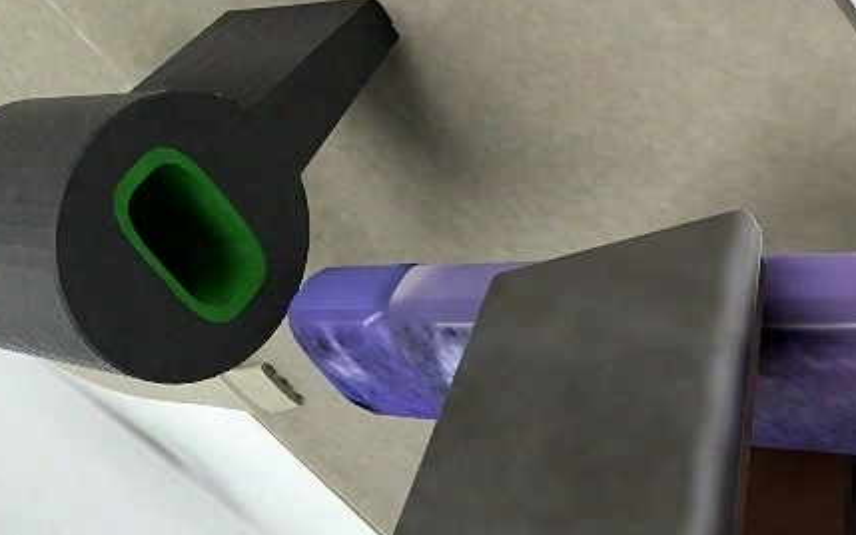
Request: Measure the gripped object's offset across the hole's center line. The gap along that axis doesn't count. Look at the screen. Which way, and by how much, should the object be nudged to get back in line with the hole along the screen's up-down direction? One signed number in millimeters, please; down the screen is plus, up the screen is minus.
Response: -11 mm

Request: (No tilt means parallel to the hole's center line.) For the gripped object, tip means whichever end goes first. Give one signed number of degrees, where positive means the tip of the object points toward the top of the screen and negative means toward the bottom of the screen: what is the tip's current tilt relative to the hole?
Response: -5

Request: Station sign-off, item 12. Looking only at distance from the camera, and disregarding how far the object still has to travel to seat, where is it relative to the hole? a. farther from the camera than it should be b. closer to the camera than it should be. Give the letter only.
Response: a

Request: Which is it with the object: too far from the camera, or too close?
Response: Too far from the camera, 6 mm.

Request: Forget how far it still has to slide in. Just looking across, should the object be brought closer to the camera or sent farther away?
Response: closer
